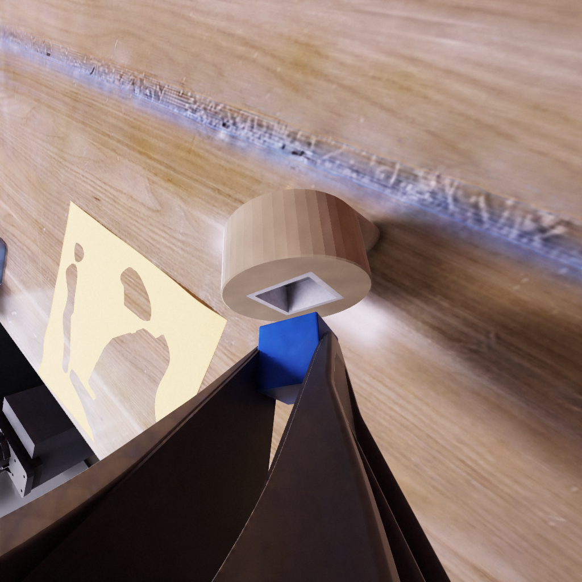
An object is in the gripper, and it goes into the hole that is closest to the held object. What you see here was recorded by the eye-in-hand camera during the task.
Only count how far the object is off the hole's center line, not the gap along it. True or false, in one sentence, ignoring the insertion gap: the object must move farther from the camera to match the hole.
True, it must move farther from the camera.

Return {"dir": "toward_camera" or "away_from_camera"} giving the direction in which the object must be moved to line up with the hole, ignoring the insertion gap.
{"dir": "away_from_camera"}

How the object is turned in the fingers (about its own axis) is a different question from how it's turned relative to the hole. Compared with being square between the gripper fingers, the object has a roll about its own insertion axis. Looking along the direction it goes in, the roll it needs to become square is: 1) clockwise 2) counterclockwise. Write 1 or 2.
1

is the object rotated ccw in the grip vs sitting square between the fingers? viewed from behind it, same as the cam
yes

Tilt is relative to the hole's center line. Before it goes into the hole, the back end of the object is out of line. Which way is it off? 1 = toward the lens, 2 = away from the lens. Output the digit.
1

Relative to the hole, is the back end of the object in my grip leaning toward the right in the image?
No

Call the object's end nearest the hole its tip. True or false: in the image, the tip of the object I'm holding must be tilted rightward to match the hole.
False

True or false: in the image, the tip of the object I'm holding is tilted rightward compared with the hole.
True

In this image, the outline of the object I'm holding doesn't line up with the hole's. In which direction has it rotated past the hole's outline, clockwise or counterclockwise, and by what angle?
Clockwise, 7°.
